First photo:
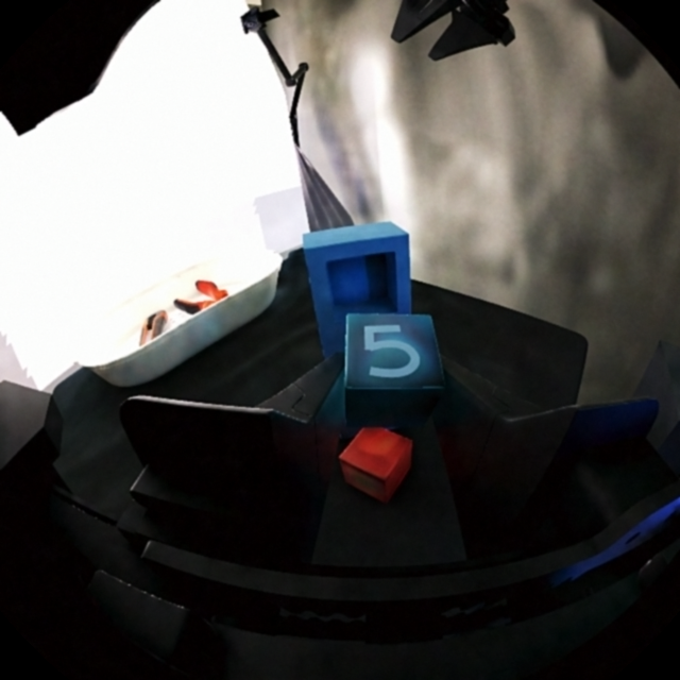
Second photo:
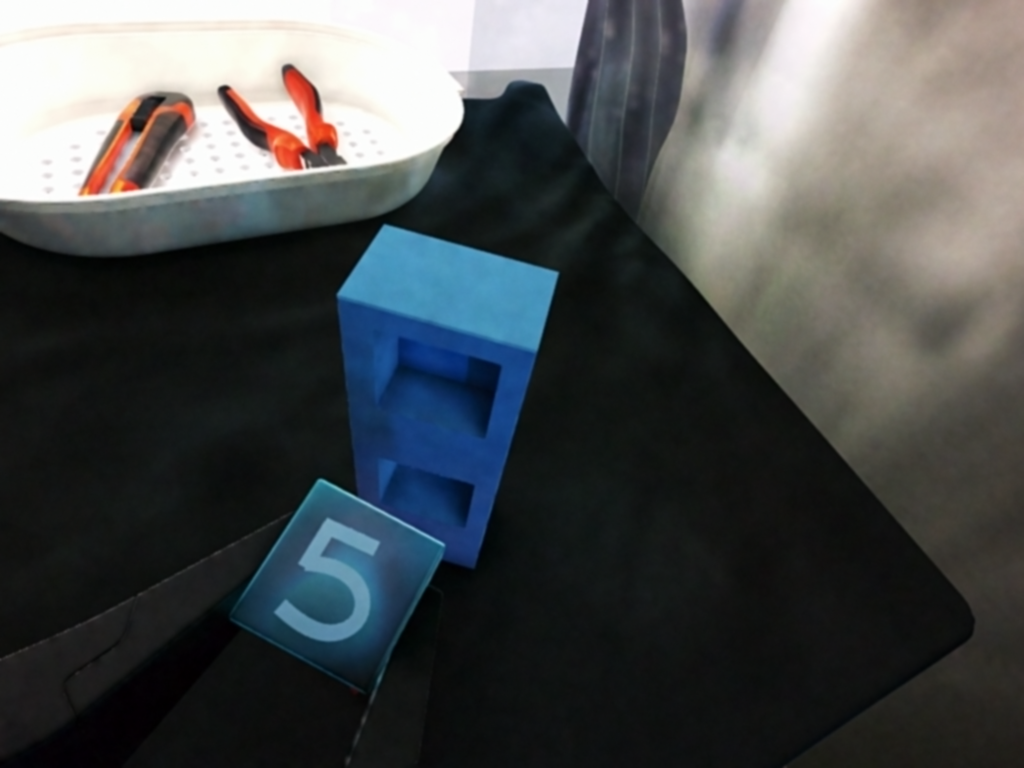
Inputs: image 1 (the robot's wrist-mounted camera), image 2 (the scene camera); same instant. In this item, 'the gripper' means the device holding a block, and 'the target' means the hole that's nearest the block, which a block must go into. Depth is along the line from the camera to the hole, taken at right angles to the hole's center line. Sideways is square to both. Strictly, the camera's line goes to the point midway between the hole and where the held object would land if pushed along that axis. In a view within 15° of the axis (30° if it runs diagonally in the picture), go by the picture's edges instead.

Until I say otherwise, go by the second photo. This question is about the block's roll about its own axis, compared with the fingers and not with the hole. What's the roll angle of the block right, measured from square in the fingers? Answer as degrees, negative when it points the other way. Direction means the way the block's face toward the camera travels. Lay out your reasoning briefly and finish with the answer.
Across its leading end, its midline runs from [329, 490] to [444, 551]
Square in the fingers, that would run from [329, 491] to [444, 551]
So it's rolled about 1° right
So: 1

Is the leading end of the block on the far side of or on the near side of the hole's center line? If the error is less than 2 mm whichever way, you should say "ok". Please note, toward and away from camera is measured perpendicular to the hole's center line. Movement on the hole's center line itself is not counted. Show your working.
The second photo: leading end at [386, 521], hole at [433, 388]
The first photo: leading end at [385, 340], hole at [364, 287]
Let g be the gap along the axis, d the offset away from the second photo's camera, and s the offset to the right in the second photo
s ≈ 1.8 mm
In the second photo it looks 32.2 mm out along the axis: 0.8 g + 0.61 d = 32.2
In the first photo it looks -1.7 mm across the axis (right is positive): -0.5 d + 0.86 s = -1.7
Solving: g = 35.3 mm, d = 6.5 mm
So: Far side

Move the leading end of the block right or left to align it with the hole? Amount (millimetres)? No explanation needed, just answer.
1.8 mm left

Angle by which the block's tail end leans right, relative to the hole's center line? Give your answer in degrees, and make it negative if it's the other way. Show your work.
Leading end at [386, 521]
20 mm back along its center line: [337, 605]
If it were straight, that would be at [351, 607]
The difference has a component of 13.4 px left
At about 4.79 px/mm, that's 13.4 / 4.79 = 2.8 mm
Its tail end leans asin(2.8 / 20) = 8° that way, so its leading end points right
So: -8

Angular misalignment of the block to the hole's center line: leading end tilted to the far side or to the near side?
Near side

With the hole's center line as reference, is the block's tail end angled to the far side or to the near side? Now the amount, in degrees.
18° to the far side

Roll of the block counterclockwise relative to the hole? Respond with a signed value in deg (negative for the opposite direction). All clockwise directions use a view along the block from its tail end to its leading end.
-5
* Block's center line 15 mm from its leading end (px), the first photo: [388, 373]
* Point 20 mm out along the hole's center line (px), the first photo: [373, 306]
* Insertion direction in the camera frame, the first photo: [-0.13, -0.55, 0.83]
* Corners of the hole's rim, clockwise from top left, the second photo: [372, 328], [501, 364], [485, 439], [375, 408]
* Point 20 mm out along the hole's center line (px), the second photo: [407, 450]
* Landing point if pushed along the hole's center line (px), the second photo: [434, 404]
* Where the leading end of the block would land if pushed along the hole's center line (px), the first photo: [366, 300]

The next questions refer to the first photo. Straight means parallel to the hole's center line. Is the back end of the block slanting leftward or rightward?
It slants leftward.
